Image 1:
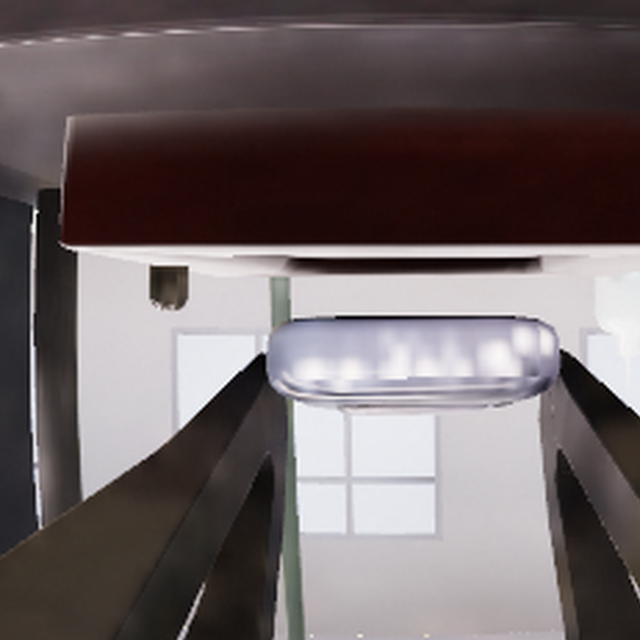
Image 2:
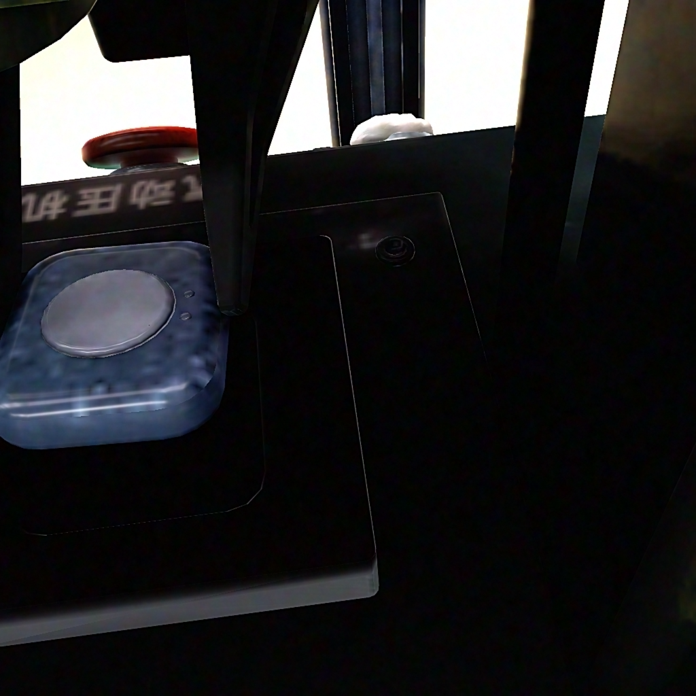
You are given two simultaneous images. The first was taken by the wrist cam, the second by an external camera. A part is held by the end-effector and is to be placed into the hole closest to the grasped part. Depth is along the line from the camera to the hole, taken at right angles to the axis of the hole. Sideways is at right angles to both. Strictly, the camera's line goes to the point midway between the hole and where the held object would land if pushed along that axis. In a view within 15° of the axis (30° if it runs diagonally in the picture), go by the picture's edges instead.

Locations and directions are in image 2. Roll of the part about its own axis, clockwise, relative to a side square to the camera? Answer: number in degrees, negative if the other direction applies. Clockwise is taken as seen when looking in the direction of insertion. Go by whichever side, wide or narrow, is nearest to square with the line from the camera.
20

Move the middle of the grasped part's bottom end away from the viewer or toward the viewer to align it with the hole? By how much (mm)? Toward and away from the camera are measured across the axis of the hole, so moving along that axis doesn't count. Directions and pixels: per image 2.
toward, 2.3 mm

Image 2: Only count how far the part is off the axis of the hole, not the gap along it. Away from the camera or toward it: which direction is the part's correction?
Toward the camera.

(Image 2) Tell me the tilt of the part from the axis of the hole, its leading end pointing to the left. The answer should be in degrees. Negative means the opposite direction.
4

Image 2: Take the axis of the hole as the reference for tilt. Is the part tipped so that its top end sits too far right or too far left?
right

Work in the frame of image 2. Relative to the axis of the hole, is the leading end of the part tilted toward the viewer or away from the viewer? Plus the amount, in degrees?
toward, 8 degrees

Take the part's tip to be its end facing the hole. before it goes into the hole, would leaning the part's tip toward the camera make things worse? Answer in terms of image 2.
yes
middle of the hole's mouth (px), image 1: (412, 266)
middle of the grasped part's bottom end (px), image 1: (410, 336)
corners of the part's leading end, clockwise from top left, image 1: (259, 313), (569, 312), (514, 350), (298, 351)
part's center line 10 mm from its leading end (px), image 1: (411, 403)
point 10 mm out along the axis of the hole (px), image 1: (412, 332)
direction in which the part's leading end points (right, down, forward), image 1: [-0.02, -0.97, 0.22]
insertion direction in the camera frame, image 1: [-0.01, -1.00, 0.07]
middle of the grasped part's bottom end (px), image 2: (122, 355)
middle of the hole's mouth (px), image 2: (138, 399)
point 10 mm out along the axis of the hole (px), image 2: (124, 366)
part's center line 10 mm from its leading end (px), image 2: (108, 312)
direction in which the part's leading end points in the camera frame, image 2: [0.07, 0.73, 0.68]
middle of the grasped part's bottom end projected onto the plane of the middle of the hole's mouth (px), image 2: (137, 389)
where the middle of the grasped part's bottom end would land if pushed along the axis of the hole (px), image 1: (410, 265)

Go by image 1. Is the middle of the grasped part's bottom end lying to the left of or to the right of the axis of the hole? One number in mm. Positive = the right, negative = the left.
-0.4

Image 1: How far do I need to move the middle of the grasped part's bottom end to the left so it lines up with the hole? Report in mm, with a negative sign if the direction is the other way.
-0.4

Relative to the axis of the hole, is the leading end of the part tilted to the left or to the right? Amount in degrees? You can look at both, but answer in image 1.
0 degrees
